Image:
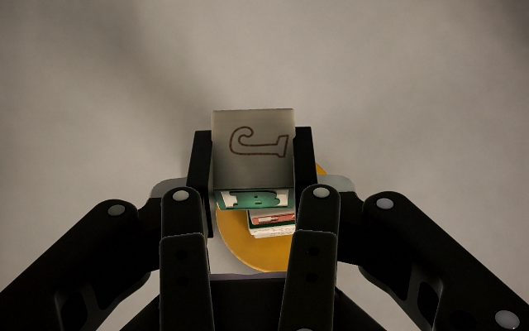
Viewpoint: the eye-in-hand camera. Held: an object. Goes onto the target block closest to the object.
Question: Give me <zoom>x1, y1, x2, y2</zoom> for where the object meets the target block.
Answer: <zoom>150, 110, 350, 310</zoom>
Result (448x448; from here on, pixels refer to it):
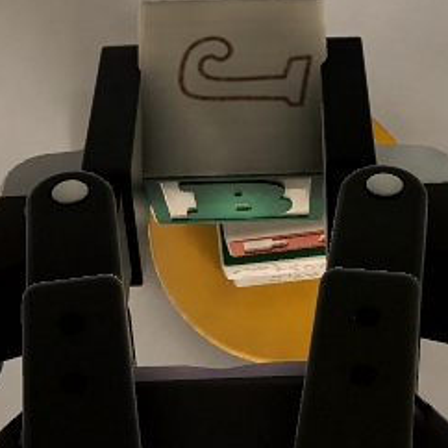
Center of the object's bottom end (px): (239, 142)
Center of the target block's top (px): (295, 152)
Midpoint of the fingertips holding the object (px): (235, 88)
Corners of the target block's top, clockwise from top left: (205, 82), (364, 63), (387, 222), (224, 243)
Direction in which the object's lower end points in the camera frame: [0.02, 0.33, 0.94]

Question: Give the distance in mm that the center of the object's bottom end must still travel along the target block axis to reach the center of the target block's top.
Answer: Unclear from nearly end-on: probably 0 to 19 mm. A side view would settle it.
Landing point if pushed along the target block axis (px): (240, 150)

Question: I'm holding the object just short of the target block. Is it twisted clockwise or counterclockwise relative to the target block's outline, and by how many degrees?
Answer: Clockwise, 6 degrees.

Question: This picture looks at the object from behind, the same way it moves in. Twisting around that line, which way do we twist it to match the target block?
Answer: Counterclockwise.

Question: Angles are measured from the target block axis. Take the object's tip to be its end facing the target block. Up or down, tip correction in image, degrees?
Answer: Up 8°

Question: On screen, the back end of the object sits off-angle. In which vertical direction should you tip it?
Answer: Down
